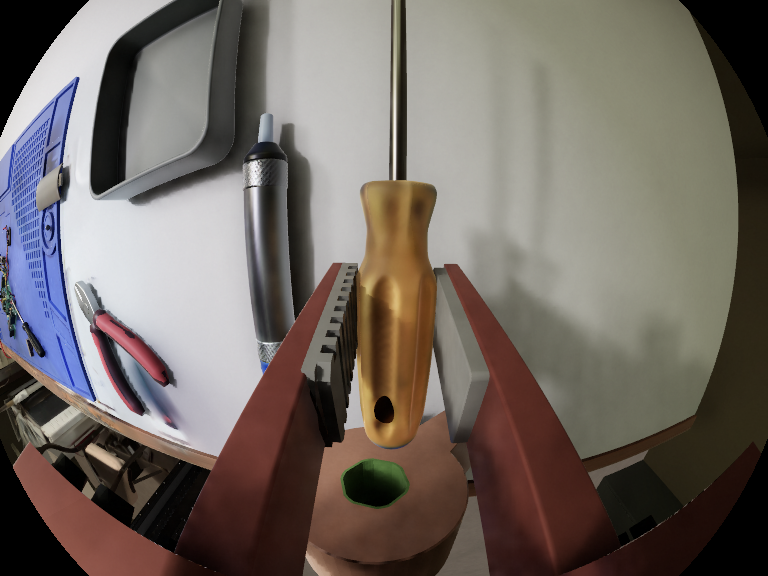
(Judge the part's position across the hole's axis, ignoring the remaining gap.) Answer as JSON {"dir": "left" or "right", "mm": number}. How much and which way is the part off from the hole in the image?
{"dir": "right", "mm": 5.6}
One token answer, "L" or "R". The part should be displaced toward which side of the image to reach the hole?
L
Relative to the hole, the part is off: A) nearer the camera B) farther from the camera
B
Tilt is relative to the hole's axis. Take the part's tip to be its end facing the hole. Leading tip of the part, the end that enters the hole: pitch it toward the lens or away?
Toward the lens
